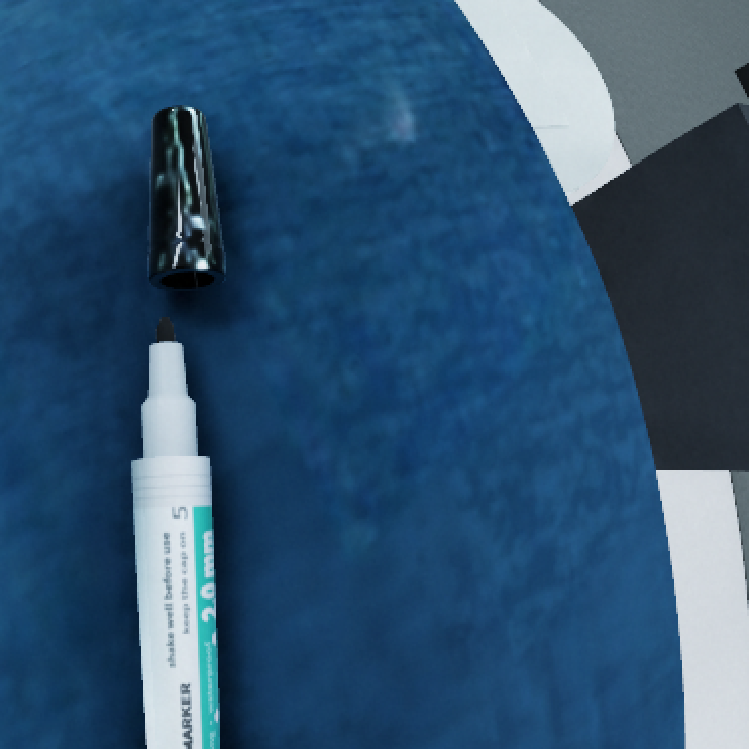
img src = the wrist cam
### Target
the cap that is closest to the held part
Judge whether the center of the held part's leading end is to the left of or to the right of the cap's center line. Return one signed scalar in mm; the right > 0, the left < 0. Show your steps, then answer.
Leading end at x=164, y=317, cap at x=187, y=280
Gap along the axis ≈ 8.0 mm
Pushed straight in, it lands at x=163, y=283
Its miss has a component of 24.4 px to the left
Scale that way ≈ 4.71 px/mm
Offset = 24.4 / 4.71 = 5.2 mm
Answer: -5.2

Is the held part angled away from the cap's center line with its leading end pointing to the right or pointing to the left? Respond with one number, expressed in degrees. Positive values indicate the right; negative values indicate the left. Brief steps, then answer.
Leading end at x=164, y=317
50 mm back along its center line: x=174, y=546
If it were straight, that would be at x=176, y=546
The difference has a component of 1.5 px to the left
At about 4.71 px/mm, that's 1.5 / 4.71 = 0.3 mm
Its rear end leans asin(0.3 / 50) = 0° that way
Answer: 0
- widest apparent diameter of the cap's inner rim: 54 px
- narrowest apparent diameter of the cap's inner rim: 17 px
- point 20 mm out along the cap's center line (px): x=192, y=367
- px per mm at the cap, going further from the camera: 1.5
